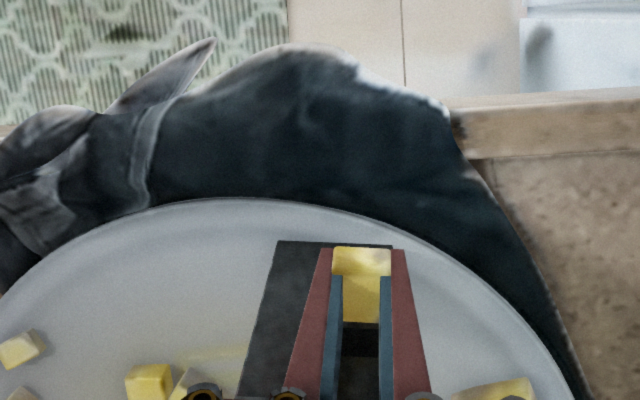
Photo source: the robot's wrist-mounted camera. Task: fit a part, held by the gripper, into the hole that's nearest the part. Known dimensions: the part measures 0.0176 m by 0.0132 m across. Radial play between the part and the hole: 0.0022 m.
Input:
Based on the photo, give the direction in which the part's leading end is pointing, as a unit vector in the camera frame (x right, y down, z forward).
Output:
[-0.01, 0.86, 0.51]

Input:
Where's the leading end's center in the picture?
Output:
(359, 309)

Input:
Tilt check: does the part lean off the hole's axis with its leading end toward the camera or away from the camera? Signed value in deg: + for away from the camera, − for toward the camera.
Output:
14

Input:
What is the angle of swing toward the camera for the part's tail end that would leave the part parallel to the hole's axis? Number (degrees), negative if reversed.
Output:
-14

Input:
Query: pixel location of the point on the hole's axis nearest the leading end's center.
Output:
(358, 323)

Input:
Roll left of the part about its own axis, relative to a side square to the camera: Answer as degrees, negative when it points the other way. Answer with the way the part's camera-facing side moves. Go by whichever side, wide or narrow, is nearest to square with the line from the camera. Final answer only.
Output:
0

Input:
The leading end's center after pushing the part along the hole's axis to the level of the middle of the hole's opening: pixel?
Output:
(358, 327)

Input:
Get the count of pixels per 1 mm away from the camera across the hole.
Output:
1.6

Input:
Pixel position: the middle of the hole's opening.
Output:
(357, 341)

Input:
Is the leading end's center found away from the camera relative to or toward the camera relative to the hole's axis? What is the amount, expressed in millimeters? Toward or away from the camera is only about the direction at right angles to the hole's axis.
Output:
away, 9 mm

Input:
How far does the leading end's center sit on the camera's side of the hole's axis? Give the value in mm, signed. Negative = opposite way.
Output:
-9

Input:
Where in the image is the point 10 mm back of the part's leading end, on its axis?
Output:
(360, 284)

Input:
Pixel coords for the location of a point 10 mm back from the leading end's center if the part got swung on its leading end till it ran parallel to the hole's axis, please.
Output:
(361, 279)
